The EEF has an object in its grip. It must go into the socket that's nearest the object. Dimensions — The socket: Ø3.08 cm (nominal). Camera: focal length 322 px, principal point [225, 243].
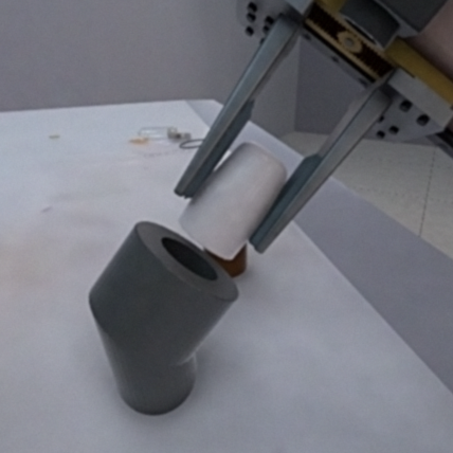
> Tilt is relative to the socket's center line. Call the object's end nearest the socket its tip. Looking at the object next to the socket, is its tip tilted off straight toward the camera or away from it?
Its tip is tilted off away from the camera.

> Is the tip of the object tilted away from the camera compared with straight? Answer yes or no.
yes

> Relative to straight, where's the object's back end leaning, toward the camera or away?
It's leaning toward the camera.
